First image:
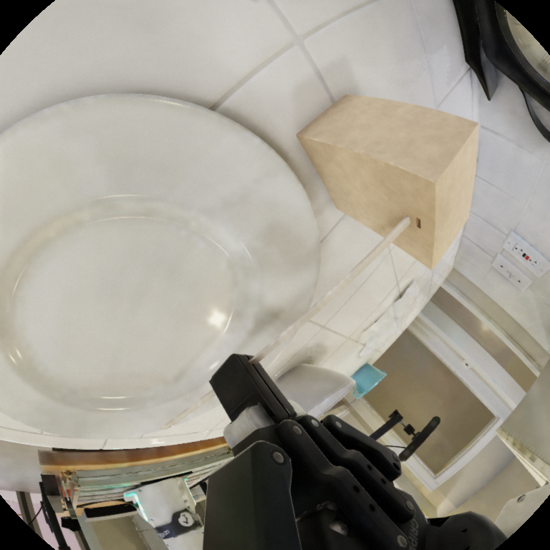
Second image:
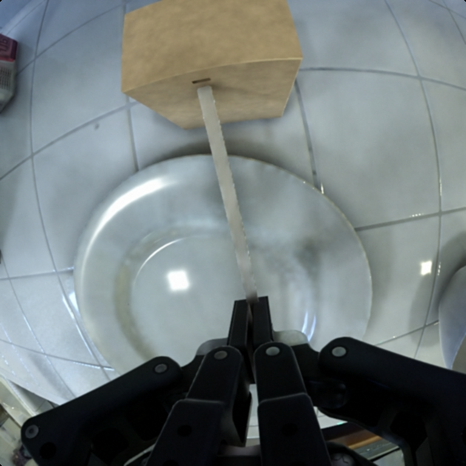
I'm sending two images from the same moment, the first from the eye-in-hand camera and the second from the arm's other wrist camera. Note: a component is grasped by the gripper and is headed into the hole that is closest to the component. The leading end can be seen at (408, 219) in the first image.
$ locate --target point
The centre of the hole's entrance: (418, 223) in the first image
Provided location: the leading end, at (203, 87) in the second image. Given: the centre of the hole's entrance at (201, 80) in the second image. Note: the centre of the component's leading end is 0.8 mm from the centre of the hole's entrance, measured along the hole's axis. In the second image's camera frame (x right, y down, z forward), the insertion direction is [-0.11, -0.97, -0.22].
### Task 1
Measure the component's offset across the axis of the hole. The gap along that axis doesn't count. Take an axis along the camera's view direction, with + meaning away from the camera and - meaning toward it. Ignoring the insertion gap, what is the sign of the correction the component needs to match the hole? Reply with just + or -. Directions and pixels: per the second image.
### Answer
-

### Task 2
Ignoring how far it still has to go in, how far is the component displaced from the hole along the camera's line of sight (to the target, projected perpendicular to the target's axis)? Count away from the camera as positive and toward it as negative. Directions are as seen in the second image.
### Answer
+4 mm

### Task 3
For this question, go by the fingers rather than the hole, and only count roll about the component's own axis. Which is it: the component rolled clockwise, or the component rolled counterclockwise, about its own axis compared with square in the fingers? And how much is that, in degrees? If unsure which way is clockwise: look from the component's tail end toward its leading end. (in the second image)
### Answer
counterclockwise, 3°

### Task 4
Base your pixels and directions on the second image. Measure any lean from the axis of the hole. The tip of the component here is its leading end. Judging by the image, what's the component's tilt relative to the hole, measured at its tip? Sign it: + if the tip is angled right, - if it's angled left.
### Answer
-6°

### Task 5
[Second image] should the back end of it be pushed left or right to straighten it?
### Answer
left

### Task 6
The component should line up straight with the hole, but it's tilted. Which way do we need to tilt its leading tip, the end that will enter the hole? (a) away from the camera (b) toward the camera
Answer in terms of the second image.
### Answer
a

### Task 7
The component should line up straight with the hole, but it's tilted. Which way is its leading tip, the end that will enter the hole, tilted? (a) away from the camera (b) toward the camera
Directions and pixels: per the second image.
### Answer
b

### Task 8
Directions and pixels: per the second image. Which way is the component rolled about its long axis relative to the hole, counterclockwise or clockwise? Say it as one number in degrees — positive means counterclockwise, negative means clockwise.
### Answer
1

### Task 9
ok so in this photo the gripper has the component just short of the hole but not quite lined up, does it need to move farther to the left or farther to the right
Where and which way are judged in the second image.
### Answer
farther to the left

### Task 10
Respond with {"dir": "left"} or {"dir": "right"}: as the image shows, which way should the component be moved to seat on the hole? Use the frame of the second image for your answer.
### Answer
{"dir": "left"}

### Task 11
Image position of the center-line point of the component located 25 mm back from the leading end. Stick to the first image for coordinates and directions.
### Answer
(366, 261)

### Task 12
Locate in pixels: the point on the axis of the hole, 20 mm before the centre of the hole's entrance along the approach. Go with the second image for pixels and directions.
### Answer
(207, 133)

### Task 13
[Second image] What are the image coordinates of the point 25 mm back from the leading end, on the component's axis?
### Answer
(218, 151)

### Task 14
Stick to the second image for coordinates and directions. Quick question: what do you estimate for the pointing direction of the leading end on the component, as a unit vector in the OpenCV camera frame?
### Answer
[-0.21, -0.92, -0.32]

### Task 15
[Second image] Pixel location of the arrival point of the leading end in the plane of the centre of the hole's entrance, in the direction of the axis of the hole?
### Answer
(203, 85)

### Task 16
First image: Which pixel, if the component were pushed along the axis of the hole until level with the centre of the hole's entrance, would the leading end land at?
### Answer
(409, 217)
